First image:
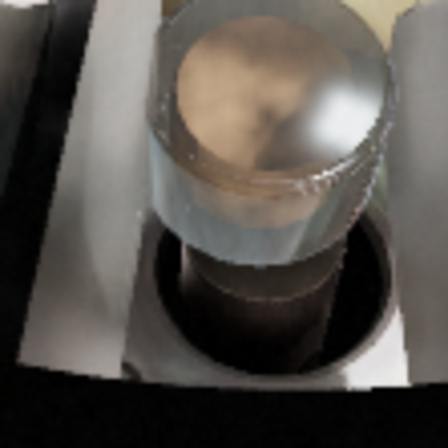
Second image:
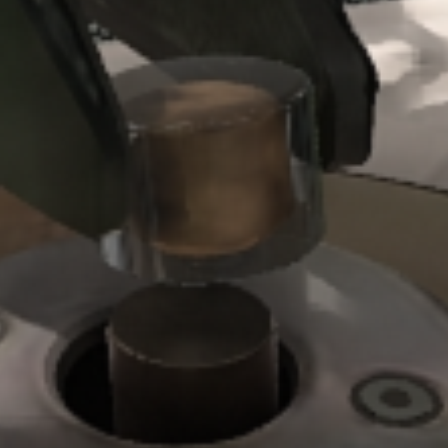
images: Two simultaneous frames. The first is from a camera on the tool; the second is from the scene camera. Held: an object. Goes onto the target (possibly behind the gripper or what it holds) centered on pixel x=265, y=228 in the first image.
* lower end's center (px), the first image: [257, 160]
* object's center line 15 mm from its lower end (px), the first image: [267, 87]
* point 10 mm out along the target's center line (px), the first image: [271, 181]
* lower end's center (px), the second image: [208, 235]
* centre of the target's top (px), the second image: [189, 317]
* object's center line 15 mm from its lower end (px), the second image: [192, 102]
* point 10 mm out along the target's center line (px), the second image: [185, 235]
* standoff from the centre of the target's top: 10 mm
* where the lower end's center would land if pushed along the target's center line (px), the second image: [213, 322]
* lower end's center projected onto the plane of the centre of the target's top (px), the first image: [251, 210]
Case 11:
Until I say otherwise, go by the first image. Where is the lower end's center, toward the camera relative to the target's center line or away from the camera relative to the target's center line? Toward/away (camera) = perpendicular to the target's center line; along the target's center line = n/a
away
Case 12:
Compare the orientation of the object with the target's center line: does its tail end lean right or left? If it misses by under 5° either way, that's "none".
none
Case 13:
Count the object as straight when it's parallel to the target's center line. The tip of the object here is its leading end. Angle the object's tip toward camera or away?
toward
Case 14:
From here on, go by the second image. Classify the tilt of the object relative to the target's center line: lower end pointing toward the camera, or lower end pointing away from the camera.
toward
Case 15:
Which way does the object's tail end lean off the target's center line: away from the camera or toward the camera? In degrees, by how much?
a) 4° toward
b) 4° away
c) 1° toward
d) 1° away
b
